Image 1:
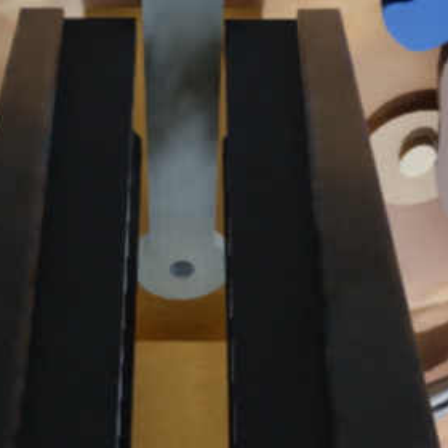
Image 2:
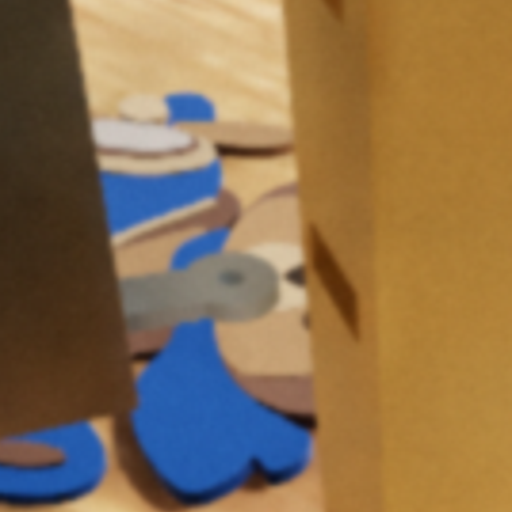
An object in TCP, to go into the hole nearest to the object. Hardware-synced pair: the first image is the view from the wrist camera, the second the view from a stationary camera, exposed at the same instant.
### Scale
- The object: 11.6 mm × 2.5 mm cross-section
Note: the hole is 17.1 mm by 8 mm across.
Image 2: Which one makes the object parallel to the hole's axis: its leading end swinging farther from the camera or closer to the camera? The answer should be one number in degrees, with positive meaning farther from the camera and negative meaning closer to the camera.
-1.0
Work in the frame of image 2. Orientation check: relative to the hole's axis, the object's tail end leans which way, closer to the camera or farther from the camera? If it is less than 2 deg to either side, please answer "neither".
neither
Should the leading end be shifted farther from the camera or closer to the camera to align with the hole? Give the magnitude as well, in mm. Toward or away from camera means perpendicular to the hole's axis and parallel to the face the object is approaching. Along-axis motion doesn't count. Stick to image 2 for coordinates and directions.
farther, 1.0 mm
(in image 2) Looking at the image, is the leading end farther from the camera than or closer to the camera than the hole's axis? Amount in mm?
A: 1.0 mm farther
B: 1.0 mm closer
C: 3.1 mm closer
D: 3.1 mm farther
B
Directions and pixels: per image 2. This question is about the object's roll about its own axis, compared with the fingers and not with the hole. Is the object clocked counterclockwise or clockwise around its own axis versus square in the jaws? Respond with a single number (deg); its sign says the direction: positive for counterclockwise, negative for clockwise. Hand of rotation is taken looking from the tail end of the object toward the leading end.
2.0
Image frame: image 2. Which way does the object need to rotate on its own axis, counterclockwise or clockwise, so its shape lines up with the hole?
clockwise
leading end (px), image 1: (181, 291)
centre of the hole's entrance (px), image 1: (179, 317)
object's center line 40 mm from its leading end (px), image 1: (182, 47)
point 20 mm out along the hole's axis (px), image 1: (179, 209)
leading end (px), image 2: (277, 278)
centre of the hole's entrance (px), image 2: (334, 281)
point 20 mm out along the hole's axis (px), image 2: (180, 313)
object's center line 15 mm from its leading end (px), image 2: (157, 299)
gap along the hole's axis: 7.3 mm
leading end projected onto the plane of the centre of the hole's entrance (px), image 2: (332, 267)
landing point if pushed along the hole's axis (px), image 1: (181, 329)
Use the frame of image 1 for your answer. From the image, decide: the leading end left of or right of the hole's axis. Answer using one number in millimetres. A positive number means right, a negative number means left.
0.3
